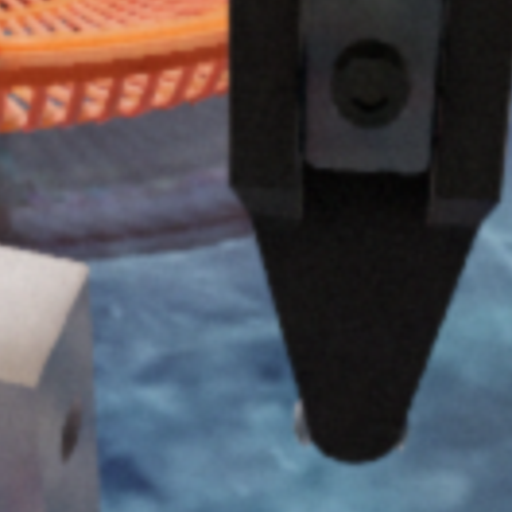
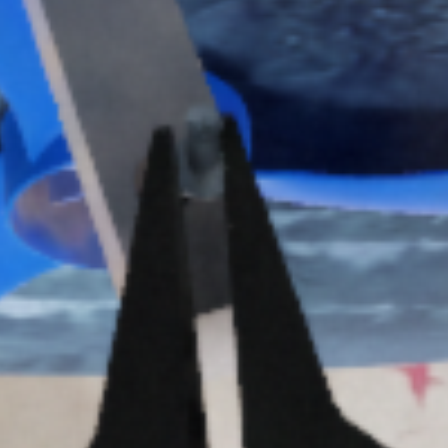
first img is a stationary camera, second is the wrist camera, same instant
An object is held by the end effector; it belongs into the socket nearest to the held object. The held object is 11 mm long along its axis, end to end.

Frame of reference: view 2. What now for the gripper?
Move the object 4 mm left and 10 mm farther from the camera. Then slide it straight in.
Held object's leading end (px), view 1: (295, 407)
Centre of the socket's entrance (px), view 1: (72, 428)
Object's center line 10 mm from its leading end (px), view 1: (399, 433)
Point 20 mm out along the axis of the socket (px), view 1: (269, 469)
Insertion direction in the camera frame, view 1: [-0.98, -0.20, 0.03]
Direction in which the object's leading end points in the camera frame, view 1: [-0.97, -0.23, 0.02]
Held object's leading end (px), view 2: (202, 176)
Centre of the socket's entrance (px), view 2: (165, 180)
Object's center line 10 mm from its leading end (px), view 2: (204, 123)
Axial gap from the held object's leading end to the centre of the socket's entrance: 22 mm
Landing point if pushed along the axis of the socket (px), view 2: (199, 266)
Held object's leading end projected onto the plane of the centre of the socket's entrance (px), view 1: (66, 359)

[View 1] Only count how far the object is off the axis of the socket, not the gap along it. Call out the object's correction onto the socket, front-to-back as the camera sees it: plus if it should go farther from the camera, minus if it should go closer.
+9 mm

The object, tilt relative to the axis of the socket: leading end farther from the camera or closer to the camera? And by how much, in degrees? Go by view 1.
Closer, 1 degree
